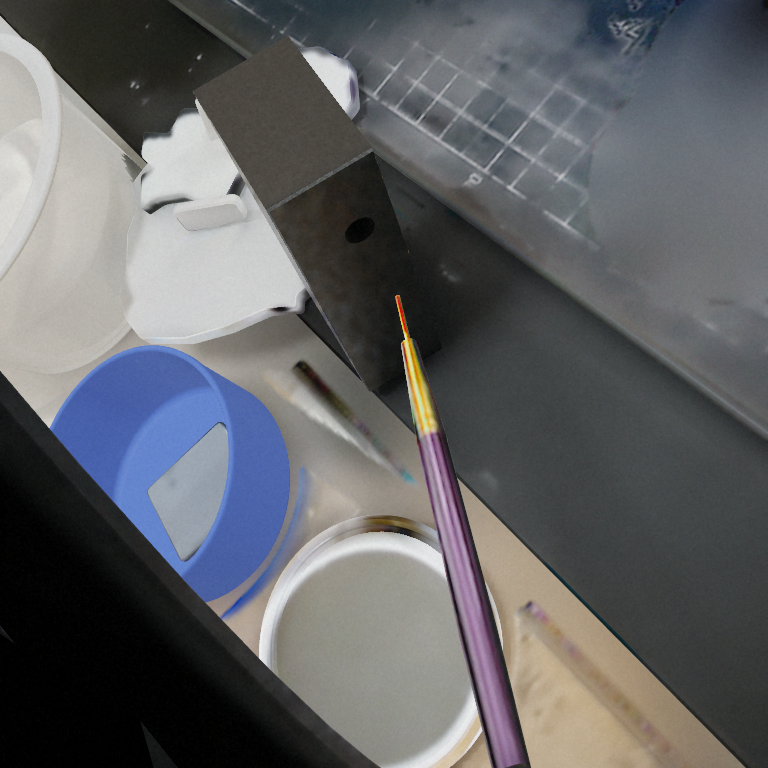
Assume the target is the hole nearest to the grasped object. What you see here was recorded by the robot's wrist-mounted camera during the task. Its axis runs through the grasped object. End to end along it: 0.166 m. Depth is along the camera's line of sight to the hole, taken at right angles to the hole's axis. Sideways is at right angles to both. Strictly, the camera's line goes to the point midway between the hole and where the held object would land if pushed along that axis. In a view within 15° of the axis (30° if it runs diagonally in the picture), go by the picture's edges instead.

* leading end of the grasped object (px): (397,296)
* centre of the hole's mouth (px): (360,230)
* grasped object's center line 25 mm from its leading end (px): (419,388)
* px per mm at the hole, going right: 4.8
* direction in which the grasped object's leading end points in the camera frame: [-0.16, -0.77, 0.61]
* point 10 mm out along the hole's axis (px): (382,262)
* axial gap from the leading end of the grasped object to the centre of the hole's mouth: 13.8 mm
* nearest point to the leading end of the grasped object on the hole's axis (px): (390,275)
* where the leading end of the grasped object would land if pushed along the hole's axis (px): (367,252)
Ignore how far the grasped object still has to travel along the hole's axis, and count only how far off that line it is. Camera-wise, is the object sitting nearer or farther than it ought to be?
farther
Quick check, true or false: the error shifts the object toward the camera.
False
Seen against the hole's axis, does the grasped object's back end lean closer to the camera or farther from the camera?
closer
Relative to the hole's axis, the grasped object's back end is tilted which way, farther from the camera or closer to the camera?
closer
